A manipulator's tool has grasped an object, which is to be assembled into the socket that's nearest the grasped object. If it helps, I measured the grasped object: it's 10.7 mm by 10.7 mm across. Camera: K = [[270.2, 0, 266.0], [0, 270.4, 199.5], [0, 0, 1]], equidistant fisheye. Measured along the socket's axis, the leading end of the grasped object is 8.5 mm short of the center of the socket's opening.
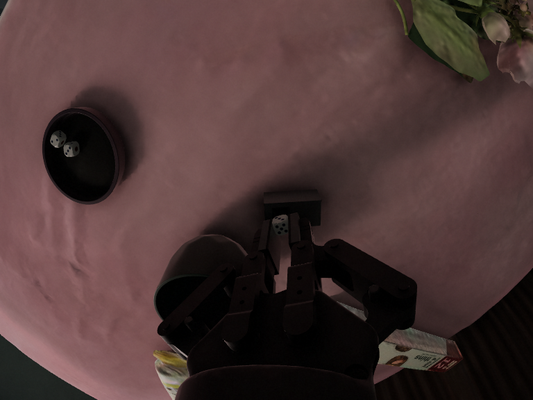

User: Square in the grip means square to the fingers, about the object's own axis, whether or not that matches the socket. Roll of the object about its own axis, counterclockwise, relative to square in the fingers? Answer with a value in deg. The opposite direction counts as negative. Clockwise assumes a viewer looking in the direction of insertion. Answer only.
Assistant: +1

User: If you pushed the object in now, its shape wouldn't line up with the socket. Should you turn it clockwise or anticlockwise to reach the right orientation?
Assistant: Turn it clockwise.

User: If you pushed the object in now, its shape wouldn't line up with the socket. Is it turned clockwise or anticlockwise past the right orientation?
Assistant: It's turned anticlockwise past it.
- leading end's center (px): (282, 221)
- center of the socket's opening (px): (281, 215)
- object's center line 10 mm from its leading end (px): (281, 228)
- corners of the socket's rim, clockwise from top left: (273, 208), (288, 207), (289, 221), (273, 222)
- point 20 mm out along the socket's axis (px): (283, 229)
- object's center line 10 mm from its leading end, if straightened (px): (283, 228)
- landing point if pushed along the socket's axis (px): (281, 215)
